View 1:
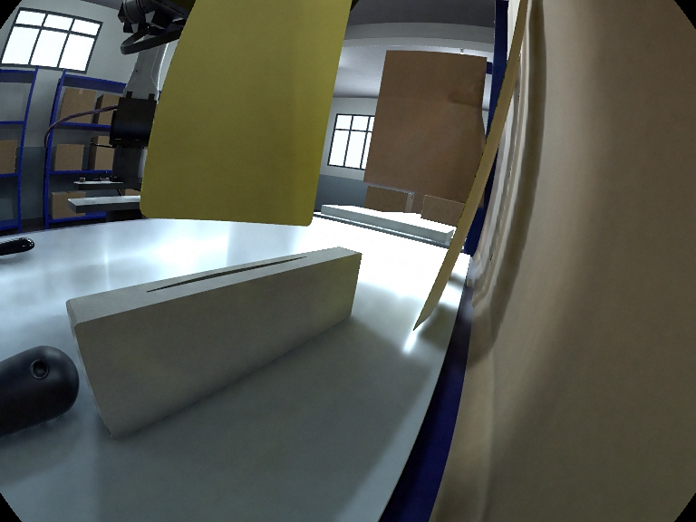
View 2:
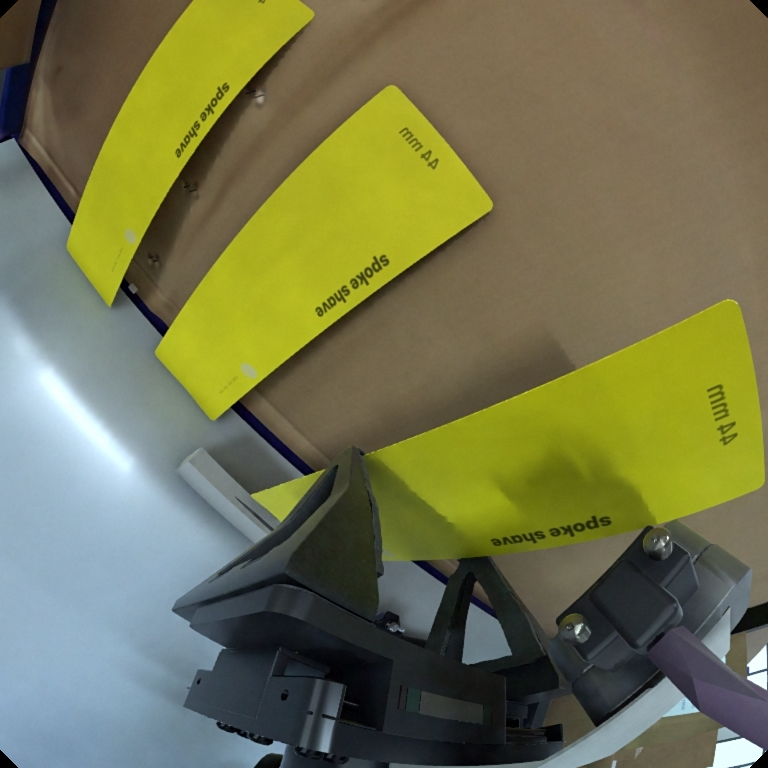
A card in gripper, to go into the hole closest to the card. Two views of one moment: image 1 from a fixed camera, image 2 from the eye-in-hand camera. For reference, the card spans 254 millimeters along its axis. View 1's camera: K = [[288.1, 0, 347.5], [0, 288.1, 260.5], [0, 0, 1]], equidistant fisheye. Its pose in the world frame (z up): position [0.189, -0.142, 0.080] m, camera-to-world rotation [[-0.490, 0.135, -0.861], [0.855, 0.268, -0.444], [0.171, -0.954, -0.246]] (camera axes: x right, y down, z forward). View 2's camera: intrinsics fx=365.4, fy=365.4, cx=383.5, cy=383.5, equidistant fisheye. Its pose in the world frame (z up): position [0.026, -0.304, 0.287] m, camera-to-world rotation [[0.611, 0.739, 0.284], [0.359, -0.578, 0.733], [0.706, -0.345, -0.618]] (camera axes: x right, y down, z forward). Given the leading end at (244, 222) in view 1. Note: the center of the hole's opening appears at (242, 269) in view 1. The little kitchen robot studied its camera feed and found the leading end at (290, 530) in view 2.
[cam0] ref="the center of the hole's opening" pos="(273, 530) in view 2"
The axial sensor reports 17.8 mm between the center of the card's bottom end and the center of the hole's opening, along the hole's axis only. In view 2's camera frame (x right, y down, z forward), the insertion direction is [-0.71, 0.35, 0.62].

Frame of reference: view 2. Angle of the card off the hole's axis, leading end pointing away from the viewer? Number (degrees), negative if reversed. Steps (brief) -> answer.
Leading end at (290, 530)
50 mm back along its center line: (327, 526)
If it were straight, that would be at (334, 526)
The difference has a component of 7.2 px toward the viewer
At about 1.37 px/mm, that's 7.2 / 1.37 = 5.3 mm
Its back end leans asin(5.3 / 50) = 6° that way, so its leading end points away from the viewer
Answer: 6
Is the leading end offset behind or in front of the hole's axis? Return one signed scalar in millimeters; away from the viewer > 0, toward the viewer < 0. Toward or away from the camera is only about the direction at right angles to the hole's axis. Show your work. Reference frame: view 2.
View 2: leading end at (290, 530), hole at (273, 530)
View 1: leading end at (244, 222), hole at (242, 269)
Let g be the gap along the axis, d the offset away from view 2's camera, and s the offset downward in view 2
s ≈ 0.2 mm
In view 2 it looks 12.1 mm out along the axis: 0.48 g + 0.88 d = 12.1
In view 1 it looks 15.5 mm out along the axis: 0.95 g - 0.32 d + 0.04 s = 15.5
Solving: g = 17.7 mm, d = 4.1 mm
Answer: 4.1
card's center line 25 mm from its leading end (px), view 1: (256, 148)
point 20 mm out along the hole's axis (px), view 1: (247, 214)
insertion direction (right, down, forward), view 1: [-0.17, 0.95, 0.25]
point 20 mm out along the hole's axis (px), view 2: (287, 530)
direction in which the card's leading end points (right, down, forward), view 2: [-0.63, 0.37, 0.69]
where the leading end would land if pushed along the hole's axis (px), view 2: (278, 530)
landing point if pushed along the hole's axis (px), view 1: (240, 273)
